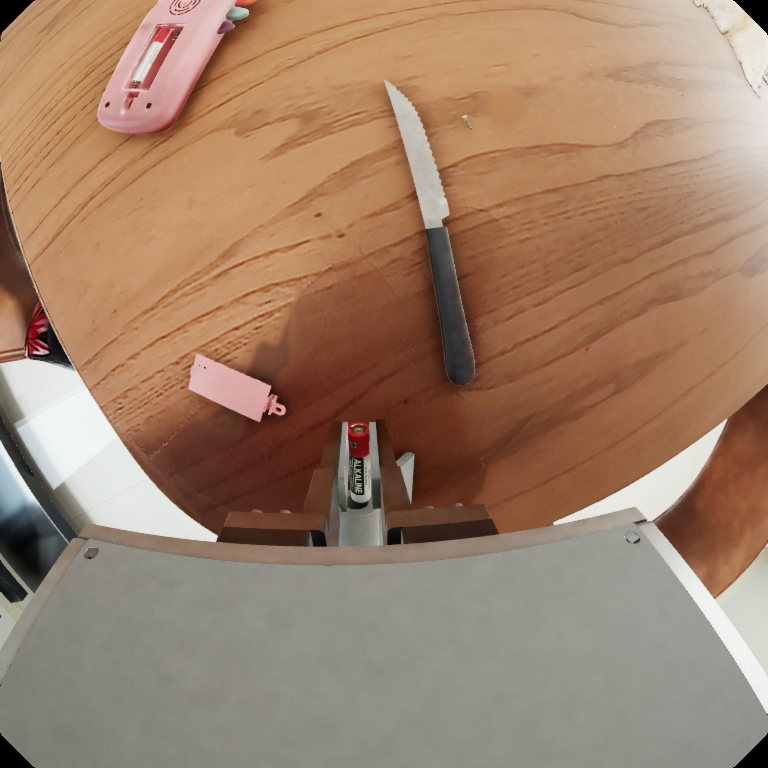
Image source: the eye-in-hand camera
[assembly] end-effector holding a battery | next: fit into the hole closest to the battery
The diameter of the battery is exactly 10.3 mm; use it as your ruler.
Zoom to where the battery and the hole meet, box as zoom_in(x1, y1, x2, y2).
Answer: zoom_in(300, 430, 410, 540)
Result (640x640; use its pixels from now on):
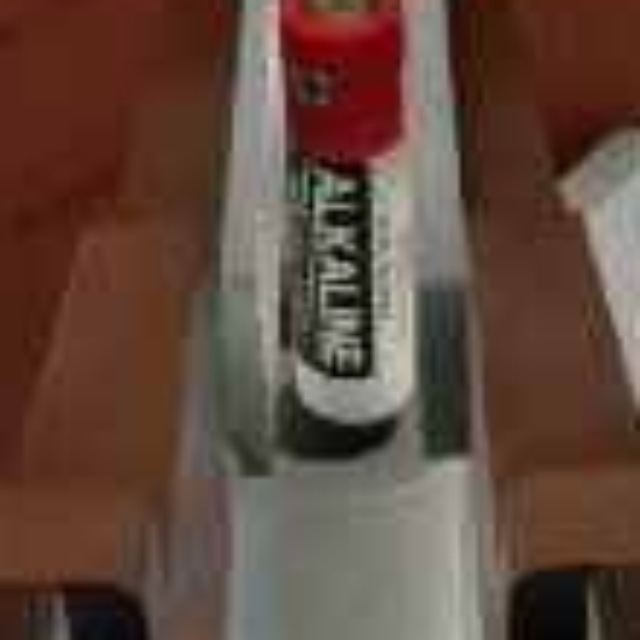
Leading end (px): (355, 382)
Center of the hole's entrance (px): (326, 418)
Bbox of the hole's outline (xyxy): [253, 376, 400, 462]
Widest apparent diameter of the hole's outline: 147 px
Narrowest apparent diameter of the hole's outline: 85 px
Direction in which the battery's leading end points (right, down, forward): [-0.02, 0.87, 0.50]
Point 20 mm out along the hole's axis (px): (322, 228)
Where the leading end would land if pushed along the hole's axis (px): (355, 418)
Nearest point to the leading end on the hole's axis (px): (325, 382)

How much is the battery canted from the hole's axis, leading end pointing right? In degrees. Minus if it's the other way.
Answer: 1.1

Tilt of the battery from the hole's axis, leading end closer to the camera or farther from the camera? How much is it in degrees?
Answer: Farther, 12.6°

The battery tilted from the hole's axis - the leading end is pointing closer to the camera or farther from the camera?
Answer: Farther
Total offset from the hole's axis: 2.6 mm
